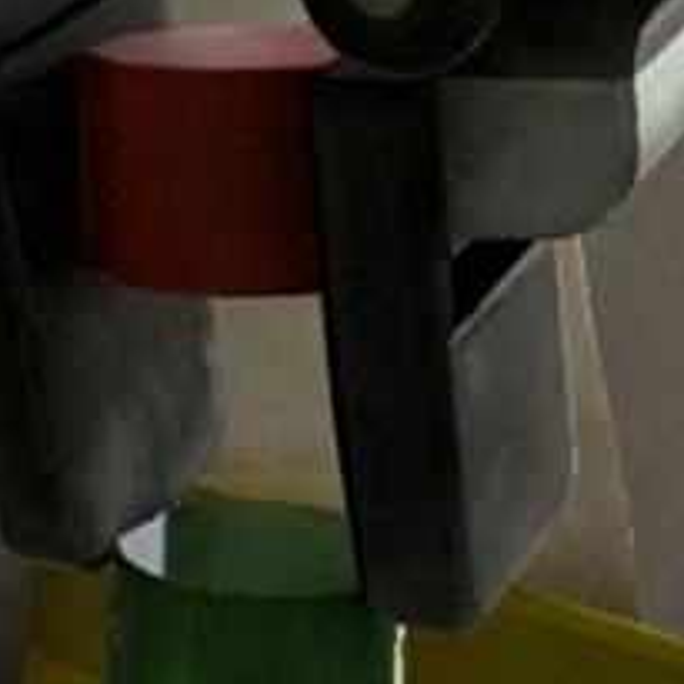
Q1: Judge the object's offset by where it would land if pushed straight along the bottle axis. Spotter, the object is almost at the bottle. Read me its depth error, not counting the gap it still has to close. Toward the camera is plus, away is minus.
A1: +3.0 mm

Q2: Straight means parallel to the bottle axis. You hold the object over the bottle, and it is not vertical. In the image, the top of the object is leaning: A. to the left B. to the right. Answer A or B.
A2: A

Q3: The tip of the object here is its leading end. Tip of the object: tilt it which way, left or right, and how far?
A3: 5° to the left

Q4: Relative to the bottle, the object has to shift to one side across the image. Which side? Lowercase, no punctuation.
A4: right

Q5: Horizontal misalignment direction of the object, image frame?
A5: left
